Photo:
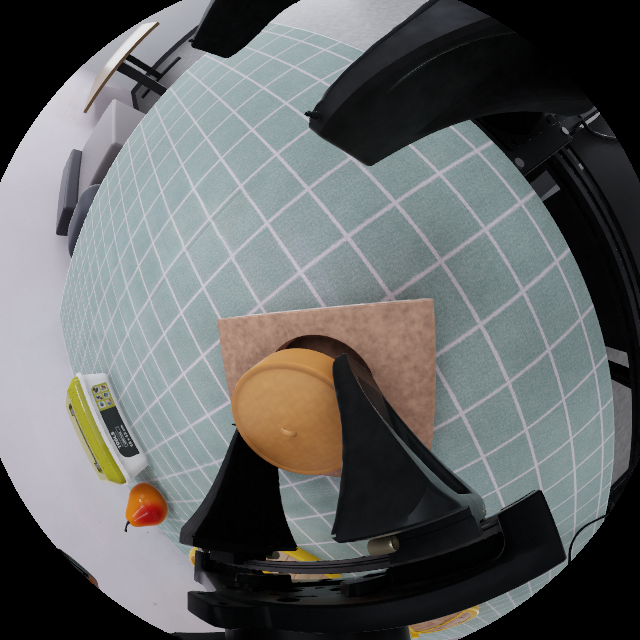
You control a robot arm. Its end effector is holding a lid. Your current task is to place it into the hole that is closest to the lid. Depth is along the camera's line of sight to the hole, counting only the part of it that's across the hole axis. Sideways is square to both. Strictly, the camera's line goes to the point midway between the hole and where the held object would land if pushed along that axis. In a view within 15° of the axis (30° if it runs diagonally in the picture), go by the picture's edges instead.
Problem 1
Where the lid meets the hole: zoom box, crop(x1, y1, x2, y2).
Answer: crop(220, 260, 420, 460)
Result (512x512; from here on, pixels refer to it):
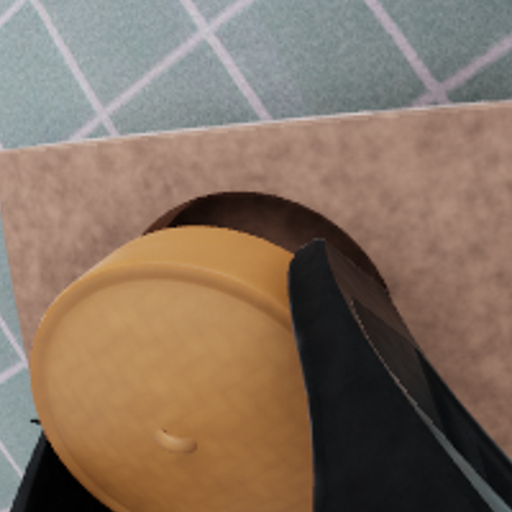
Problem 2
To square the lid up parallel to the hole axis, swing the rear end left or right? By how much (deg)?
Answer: left, 6°
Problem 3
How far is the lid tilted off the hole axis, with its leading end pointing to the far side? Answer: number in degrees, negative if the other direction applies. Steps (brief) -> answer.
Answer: Leading end at (214, 376)
20 mm back along its center line: (179, 435)
If it were straight, that would be at (170, 424)
The difference has a component of 3.0 px to the far side
At about 4.5 px/mm, that's 3.0 / 4.5 = 0.7 mm
Its rear end leans asin(0.7 / 20) = 2° that way, so its leading end points to the near side
Final answer: -2
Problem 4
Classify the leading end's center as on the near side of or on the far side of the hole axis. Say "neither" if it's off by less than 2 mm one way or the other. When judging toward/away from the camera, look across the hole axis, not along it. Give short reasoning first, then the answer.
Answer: Leading end at (214, 376), hole at (247, 341)
Gap along the axis ≈ 11.8 mm
Pushed straight in, it lands at (234, 353)
Its miss has a component of 17.3 px to the far side
Scale that way ≈ 4.11 px/mm
Offset = 17.3 / 4.11 = 4.2 mm
Final answer: far side
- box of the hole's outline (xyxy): [114, 191, 400, 467]
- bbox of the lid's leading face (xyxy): [74, 225, 375, 494]
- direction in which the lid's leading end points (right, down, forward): [0.24, -0.19, 0.95]
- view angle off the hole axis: 29°
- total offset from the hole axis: 4.2 mm
